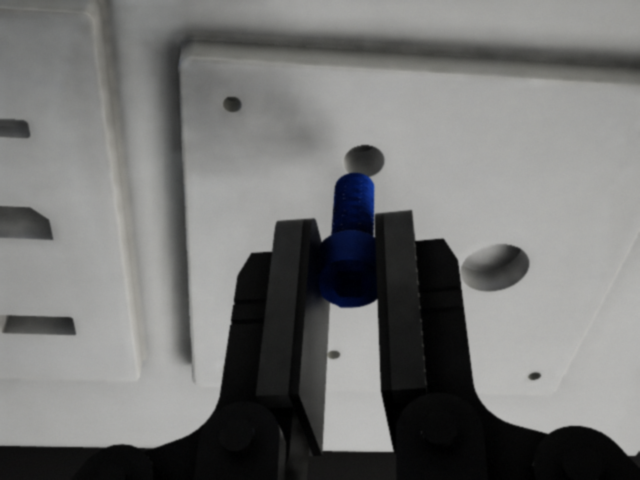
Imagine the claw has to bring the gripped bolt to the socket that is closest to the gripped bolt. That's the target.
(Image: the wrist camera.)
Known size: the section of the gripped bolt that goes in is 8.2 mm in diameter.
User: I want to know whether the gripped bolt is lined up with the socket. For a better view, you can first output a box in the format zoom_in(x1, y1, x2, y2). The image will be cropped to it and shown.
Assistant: zoom_in(210, 90, 440, 320)
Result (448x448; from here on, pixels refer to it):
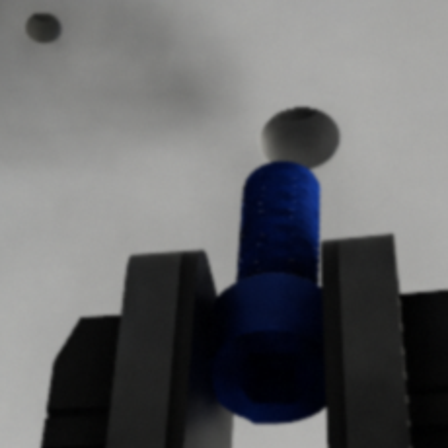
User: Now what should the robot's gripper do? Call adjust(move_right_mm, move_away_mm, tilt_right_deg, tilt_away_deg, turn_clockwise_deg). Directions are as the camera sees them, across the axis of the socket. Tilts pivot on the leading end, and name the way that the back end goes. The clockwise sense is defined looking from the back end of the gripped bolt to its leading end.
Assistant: adjust(2.6, 2.1, 5, 2, 0)
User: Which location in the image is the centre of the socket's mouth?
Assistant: (299, 140)
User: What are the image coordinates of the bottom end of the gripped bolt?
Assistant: (281, 190)
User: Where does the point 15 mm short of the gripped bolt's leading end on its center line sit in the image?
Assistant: (277, 284)
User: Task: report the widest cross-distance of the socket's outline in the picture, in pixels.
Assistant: 79
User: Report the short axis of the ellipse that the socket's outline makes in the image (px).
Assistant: 61
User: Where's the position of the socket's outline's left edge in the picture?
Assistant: (260, 145)
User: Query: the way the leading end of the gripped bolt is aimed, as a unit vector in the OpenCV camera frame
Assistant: [0.06, -0.67, 0.74]
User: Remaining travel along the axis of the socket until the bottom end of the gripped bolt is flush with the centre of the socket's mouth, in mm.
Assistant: 11 mm
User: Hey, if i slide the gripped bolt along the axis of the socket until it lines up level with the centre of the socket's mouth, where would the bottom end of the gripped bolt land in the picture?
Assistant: (275, 128)
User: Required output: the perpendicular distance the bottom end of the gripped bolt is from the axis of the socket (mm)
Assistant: 3
